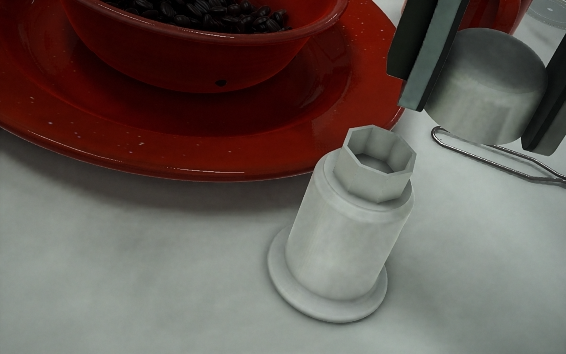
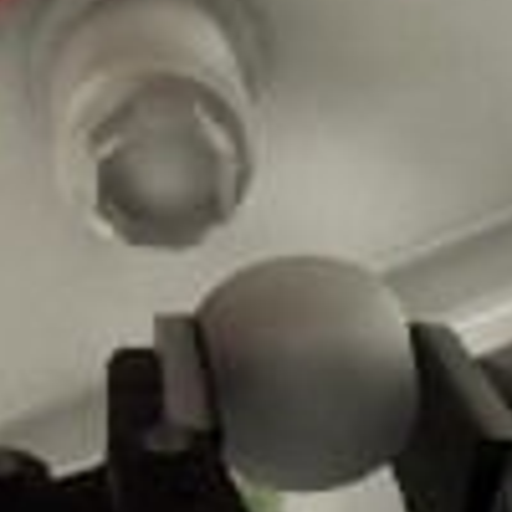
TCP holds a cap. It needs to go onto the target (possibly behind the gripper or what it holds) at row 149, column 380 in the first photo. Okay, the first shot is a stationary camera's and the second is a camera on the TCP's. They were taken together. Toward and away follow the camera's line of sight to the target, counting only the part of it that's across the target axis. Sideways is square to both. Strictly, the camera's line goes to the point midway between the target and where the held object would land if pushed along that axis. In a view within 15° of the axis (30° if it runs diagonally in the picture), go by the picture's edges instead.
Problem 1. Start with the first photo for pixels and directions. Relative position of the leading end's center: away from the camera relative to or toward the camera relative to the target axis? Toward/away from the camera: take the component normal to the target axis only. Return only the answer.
Toward
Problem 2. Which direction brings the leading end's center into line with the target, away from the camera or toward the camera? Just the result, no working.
Away
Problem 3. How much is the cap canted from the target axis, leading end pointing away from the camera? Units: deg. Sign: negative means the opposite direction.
7.1
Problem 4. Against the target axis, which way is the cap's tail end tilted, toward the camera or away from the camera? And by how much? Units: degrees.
Toward, 7.1°
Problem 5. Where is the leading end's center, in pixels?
(473, 103)
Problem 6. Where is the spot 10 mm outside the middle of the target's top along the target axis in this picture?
(390, 126)
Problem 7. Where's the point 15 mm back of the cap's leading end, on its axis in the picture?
(495, 61)
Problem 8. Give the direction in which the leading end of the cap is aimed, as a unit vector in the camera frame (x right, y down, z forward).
[-0.16, 0.64, 0.75]
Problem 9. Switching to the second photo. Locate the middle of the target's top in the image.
(162, 188)
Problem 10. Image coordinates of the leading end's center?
(295, 348)
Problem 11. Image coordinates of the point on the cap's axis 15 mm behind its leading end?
(309, 416)
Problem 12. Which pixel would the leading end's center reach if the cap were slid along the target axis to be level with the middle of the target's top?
(261, 248)
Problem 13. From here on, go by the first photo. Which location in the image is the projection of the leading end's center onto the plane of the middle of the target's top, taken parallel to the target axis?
(427, 187)
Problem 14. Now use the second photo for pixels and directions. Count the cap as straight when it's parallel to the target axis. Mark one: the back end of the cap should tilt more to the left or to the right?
right
